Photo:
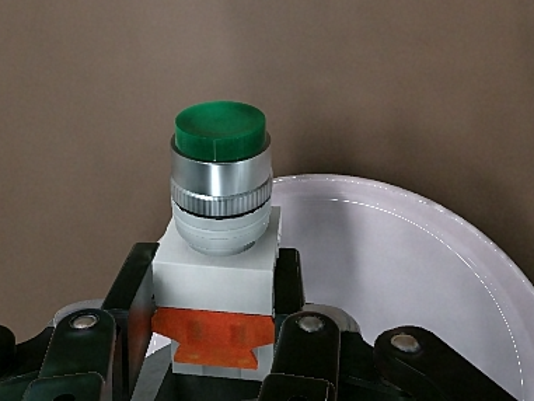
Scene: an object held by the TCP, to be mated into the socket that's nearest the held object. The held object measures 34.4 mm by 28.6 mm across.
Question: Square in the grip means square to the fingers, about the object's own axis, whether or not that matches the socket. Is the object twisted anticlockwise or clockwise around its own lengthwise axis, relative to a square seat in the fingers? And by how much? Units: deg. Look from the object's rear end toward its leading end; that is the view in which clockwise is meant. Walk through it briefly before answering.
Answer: Across its leading end, its midline runs from (176, 358) to (273, 367)
Square in the fingers, that would run from (175, 362) to (274, 363)
So it's rolled about 6° clockwise
Final answer: 6 deg clockwise
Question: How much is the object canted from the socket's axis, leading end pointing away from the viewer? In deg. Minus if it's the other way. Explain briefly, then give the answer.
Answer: If it were straight, the object would be seen about 63° from end-on
It's seen about 42° from end-on
Its rear end leans 63 - 42 = 21° toward the viewer, so its leading end points away from the viewer
Final answer: 21
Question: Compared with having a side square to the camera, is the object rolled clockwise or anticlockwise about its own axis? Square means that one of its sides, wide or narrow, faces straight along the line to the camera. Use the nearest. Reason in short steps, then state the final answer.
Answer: Across its leading end, its midline runs from (176, 358) to (273, 367)
Square to the camera, that would run from (175, 366) to (273, 359)
So it's rolled about 11° clockwise
Final answer: Clockwise
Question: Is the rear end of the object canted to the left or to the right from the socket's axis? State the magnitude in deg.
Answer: 6 deg right
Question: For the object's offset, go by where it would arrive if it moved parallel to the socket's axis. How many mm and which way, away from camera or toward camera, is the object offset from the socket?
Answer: 14.6 mm toward the camera.
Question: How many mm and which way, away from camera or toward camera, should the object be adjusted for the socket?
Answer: 14.6 mm away from the camera.
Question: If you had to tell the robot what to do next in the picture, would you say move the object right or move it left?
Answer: I'd say move it left.
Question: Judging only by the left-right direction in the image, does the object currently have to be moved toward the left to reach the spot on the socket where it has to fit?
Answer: Yes
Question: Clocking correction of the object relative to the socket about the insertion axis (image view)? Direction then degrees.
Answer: CCW 3 deg
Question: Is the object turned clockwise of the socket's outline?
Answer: Yes.
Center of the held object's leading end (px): (224, 363)
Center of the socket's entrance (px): (212, 377)
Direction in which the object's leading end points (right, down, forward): [-0.01, 0.94, 0.33]
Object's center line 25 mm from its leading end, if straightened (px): (210, 282)
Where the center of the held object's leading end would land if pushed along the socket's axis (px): (230, 398)
